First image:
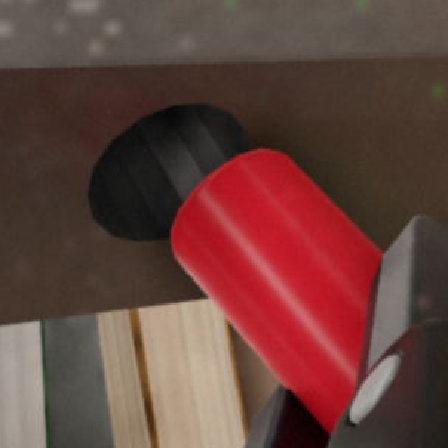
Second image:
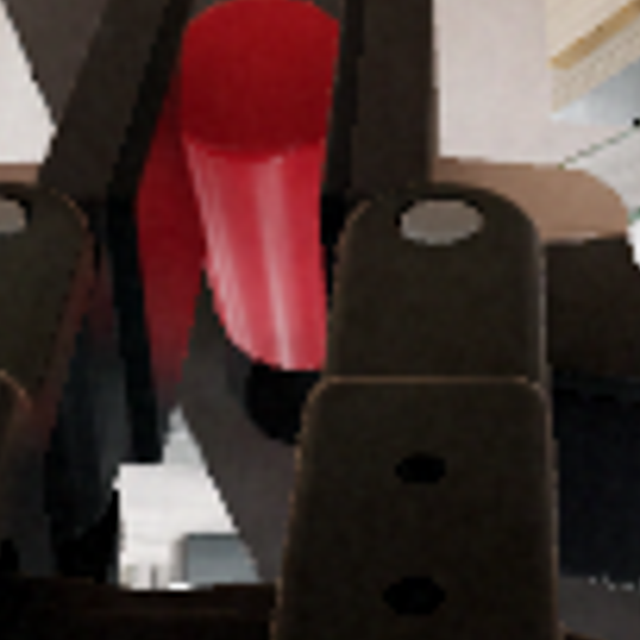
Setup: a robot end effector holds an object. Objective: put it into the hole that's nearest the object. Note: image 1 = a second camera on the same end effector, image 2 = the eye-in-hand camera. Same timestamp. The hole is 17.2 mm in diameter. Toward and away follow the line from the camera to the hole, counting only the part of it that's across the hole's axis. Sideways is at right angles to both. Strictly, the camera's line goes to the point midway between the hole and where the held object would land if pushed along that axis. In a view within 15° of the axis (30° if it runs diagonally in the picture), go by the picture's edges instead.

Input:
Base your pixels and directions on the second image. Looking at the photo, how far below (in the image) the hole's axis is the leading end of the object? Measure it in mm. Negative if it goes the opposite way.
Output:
-4.8
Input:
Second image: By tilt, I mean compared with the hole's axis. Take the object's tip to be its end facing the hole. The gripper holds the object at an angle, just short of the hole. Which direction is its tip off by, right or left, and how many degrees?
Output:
Right, 2 degrees
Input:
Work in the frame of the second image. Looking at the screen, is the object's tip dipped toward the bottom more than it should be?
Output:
Yes
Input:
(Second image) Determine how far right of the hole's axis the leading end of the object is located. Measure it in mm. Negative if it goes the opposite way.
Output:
-1.3
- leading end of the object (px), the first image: x=225, y=200
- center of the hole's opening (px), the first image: x=170, y=174
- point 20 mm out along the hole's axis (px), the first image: x=253, y=313
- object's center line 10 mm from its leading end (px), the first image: x=287, y=268
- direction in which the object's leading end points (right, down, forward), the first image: [-0.62, -0.59, 0.53]
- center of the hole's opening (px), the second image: x=319, y=358
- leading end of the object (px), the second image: x=303, y=301
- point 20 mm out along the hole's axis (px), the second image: x=307, y=324
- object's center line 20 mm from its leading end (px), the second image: x=284, y=196
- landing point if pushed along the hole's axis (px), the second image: x=305, y=308
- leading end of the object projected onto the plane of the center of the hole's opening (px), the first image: x=211, y=178
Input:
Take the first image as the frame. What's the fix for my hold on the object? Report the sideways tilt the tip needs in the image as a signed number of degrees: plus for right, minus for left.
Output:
9°
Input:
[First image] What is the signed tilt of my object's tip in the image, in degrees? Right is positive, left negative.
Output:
-9°
